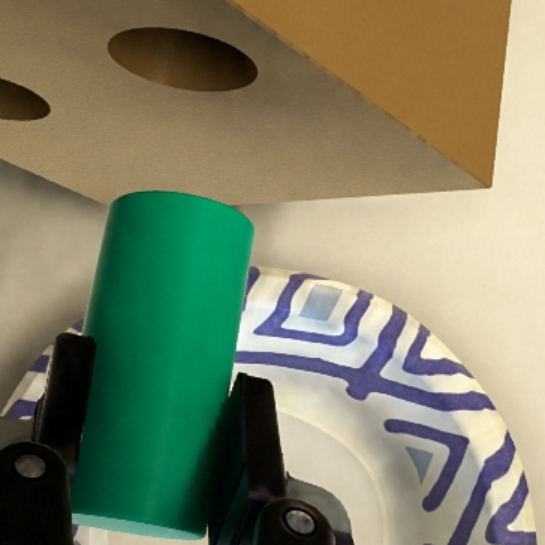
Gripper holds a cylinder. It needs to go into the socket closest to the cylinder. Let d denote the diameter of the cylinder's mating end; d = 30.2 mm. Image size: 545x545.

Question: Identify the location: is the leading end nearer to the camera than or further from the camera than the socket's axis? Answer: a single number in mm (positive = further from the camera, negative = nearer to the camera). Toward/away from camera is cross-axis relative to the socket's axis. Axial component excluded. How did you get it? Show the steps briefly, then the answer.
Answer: Leading end at (182, 218), socket at (182, 61)
Gap along the axis ≈ 32.4 mm
Pushed straight in, it lands at (209, 72)
Its miss has a component of 5.9 px further from the camera
Scale that way ≈ 1.82 px/mm
Offset = 5.9 / 1.82 = 3.2 mm
Answer: 3.2
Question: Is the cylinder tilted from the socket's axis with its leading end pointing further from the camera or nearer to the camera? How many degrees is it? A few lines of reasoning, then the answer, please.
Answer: If it were straight, the cylinder would be seen about 76° from end-on
It's seen about 70° from end-on
Its rear end leans 76 - 70 = 6° nearer to the camera, so its leading end points further from the camera
Answer: Further, 6 deg
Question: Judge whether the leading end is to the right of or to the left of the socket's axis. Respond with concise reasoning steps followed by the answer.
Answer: Leading end at (182, 218), socket at (182, 61)
Gap along the axis ≈ 32.4 mm
Pushed straight in, it lands at (209, 72)
Its miss has a component of 28.2 px to the right
Scale that way ≈ 4.78 px/mm
Offset = 28.2 / 4.78 = 5.9 mm
Answer: Right
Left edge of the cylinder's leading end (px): (109, 205)
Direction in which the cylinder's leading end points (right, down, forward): [0.14, -0.92, 0.36]
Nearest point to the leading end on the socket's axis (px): (154, 209)
